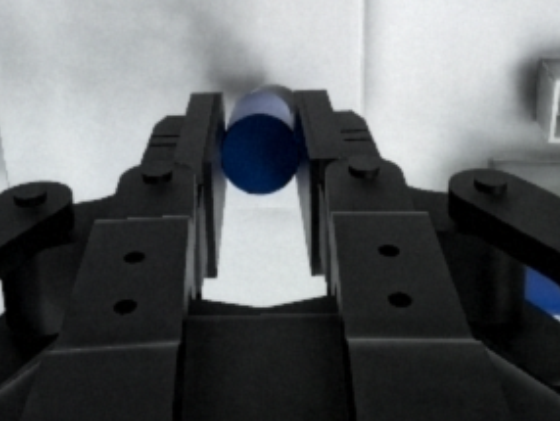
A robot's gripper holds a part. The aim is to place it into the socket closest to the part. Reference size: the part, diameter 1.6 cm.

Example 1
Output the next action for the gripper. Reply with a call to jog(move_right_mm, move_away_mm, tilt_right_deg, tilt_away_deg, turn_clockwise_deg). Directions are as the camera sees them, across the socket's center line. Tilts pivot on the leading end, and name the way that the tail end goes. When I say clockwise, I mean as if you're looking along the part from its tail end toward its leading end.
jog(2.8, 1.1, -2, 22, 0)
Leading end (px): (261, 121)
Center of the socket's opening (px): (273, 112)
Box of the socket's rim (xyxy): [243, 85, 303, 139]
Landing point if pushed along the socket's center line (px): (264, 106)
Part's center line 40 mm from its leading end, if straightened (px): (240, 212)
